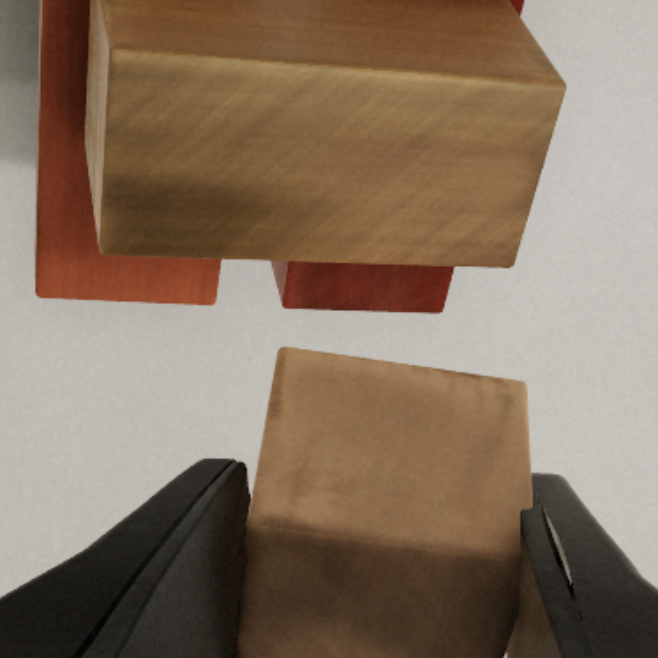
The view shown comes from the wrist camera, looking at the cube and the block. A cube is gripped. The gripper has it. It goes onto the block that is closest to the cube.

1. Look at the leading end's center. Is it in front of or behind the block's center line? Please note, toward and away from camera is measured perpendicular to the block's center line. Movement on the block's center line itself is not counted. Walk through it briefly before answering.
Leading end at [386, 452], block at [333, 172]
Gap along the axis ≈ 34.1 mm
Pushed straight on, it lands at [334, 292]
Its miss has a component of 113.4 px away from the viewer
Scale that way ≈ 6.15 px/mm
Offset = 113.4 / 6.15 = 18.4 mm
=> behind
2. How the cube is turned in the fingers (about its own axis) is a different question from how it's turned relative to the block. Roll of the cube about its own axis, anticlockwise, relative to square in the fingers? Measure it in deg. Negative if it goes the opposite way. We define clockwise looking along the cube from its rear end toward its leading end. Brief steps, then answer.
Across its leading end, its midline runs from [268, 436] to [503, 468]
Square in the fingers, that would run from [268, 448] to [505, 456]
So it's rolled about 8° clockwise
=> -8
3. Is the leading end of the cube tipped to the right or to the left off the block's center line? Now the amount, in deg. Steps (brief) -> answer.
Leading end at [386, 452]
20 mm back along its center line: [377, 572]
If it were straight, that would be at [425, 570]
The difference has a component of 45.5 px to the left
At about 8.92 px/mm, that's 45.5 / 8.92 = 5.1 mm
Its rear end leans asin(5.1 / 20) = 15° that way, so its leading end points to the right
=> right, 15 deg
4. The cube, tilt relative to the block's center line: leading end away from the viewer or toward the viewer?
away
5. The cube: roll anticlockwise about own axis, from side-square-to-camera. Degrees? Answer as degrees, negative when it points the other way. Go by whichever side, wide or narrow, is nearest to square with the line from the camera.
-5
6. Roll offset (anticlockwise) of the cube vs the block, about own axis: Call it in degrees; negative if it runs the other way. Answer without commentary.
3
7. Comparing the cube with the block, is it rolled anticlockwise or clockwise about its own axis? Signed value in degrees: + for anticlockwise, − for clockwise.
3
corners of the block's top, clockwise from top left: [108, 45], [571, 85], [515, 274], [97, 258]
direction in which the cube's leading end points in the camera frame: [0.04, -0.68, 0.73]
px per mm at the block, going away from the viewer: 6.6
